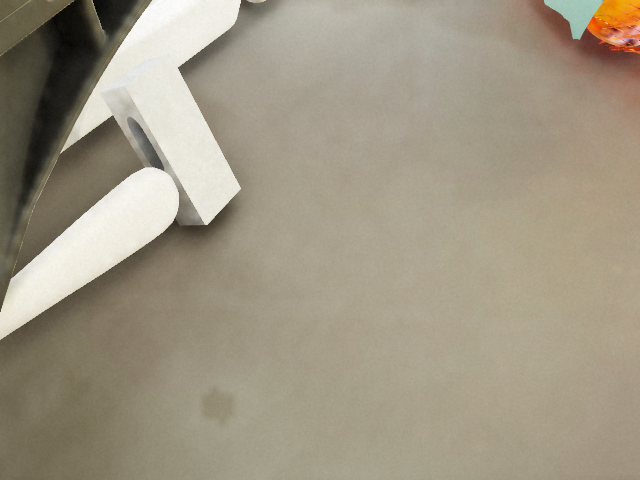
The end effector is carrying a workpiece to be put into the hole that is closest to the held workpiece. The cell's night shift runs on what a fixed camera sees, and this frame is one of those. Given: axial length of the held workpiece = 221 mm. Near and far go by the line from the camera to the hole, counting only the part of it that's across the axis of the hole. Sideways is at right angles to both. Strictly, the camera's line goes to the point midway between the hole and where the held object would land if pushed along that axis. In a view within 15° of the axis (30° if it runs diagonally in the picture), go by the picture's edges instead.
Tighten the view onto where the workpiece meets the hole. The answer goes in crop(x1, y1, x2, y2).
crop(0, 0, 350, 350)
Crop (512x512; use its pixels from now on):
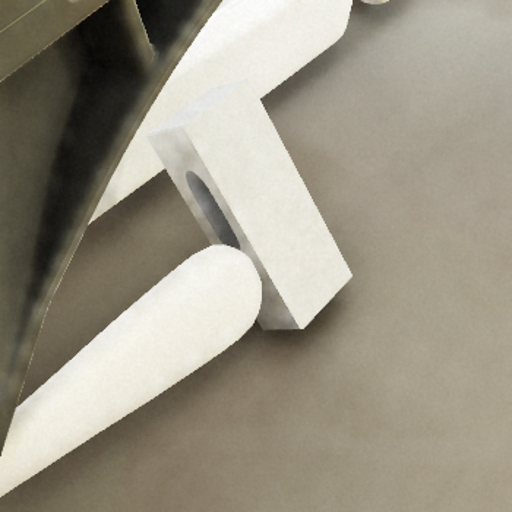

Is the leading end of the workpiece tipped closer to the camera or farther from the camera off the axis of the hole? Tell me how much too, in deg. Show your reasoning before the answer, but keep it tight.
Leading end at [254, 269]
50 mm back along its center line: [84, 399]
If it were straight, that would be at [97, 418]
The difference has a component of 3.8 px closer to the camera
At about 2.12 px/mm, that's 3.8 / 2.12 = 1.8 mm
Its rear end leans asin(1.8 / 50) = 2° that way, so its leading end points farther from the camera
Answer: 2° farther

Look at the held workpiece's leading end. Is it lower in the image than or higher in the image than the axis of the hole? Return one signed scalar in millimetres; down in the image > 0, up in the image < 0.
14.6

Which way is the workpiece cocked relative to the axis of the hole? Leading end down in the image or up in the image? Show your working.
Leading end at [254, 269]
50 mm back along its center line: [84, 399]
If it were straight, that would be at [97, 418]
The difference has a component of 22.7 px up in the image
At about 5.39 px/mm, that's 22.7 / 5.39 = 4.2 mm
Its rear end leans asin(4.2 / 50) = 5° that way, so its leading end points down in the image
Answer: Down
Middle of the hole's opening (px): [213, 214]
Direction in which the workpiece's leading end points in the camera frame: [0.49, -0.55, 0.67]
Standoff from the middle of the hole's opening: 0.7 mm
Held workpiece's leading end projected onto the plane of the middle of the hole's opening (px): [255, 267]
